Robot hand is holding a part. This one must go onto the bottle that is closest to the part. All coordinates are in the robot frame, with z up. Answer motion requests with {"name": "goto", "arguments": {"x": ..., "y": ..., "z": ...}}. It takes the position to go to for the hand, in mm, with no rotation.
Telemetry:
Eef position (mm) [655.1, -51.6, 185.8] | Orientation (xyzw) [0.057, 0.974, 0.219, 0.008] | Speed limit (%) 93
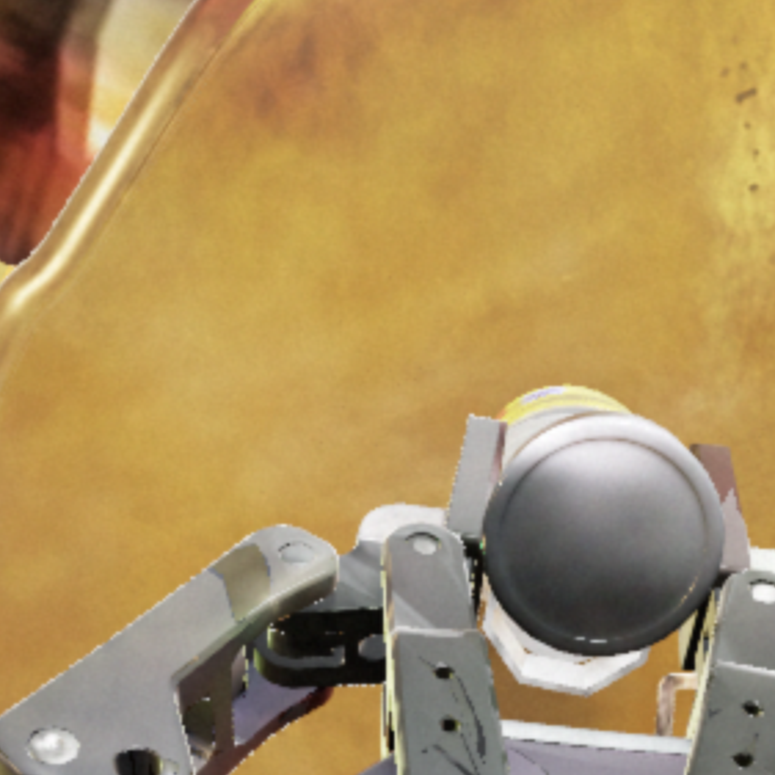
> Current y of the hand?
-51.6

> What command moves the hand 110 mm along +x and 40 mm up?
{"name": "goto", "arguments": {"x": 765.1, "y": -51.6, "z": 225.8}}
